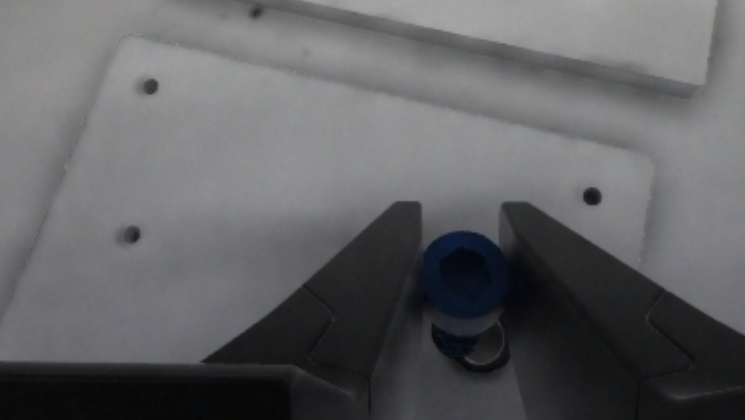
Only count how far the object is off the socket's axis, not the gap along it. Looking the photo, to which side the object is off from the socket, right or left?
Left
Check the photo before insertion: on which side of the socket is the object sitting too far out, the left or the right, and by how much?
The left, 4.1 mm
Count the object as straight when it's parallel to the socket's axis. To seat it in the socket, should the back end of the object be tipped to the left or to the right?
left
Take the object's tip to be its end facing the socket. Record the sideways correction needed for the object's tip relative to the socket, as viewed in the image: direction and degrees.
Right, 4°
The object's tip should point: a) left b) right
b
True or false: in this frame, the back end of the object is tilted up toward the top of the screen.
True
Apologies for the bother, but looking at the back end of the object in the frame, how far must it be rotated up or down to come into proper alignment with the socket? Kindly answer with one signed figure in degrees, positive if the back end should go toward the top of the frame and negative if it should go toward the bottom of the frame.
-17°
